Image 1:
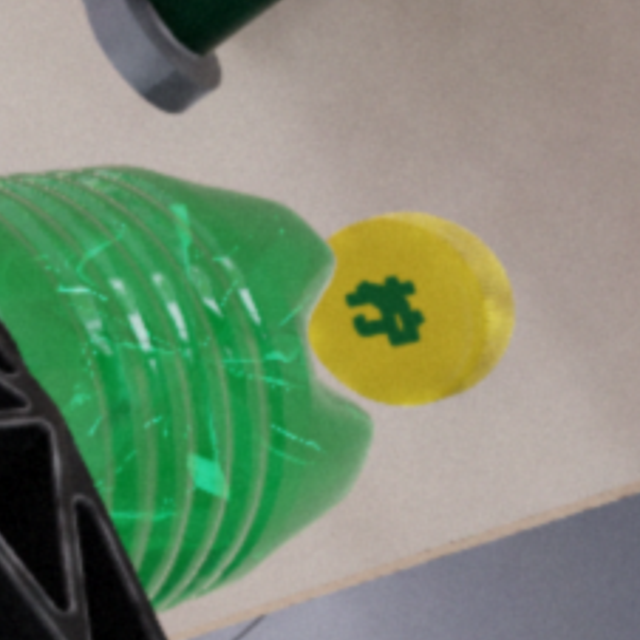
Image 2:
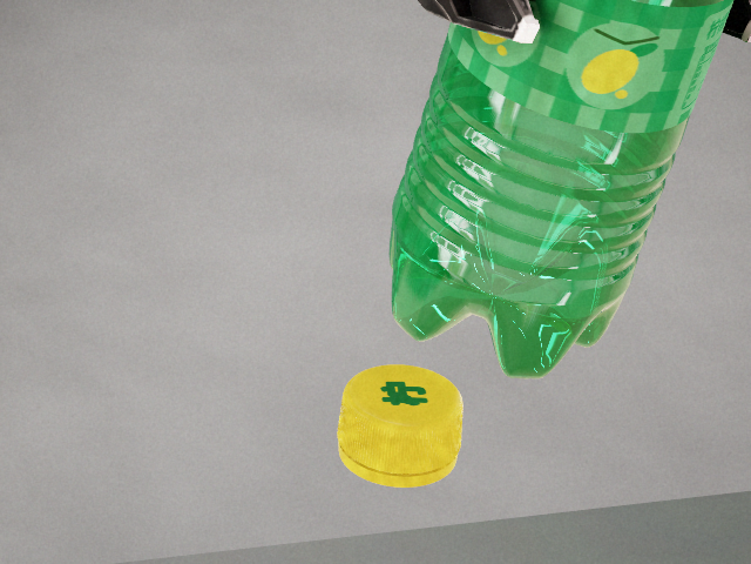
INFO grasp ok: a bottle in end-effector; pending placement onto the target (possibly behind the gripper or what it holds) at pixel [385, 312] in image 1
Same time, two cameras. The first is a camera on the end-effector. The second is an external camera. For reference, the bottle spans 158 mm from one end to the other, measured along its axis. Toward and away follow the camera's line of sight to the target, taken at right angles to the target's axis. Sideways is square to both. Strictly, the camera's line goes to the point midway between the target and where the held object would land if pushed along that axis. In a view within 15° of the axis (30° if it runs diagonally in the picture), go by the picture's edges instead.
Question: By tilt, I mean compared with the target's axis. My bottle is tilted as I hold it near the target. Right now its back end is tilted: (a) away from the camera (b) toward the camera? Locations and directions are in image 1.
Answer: a

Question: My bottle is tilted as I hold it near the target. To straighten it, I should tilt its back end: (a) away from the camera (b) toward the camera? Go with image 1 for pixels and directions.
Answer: b

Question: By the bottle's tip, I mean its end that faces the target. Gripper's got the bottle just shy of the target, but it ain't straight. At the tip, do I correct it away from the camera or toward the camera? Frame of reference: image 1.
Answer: Away

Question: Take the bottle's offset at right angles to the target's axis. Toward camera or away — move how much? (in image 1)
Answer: 18 mm toward the camera.

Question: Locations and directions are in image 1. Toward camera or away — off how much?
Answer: 18 mm away from the camera.
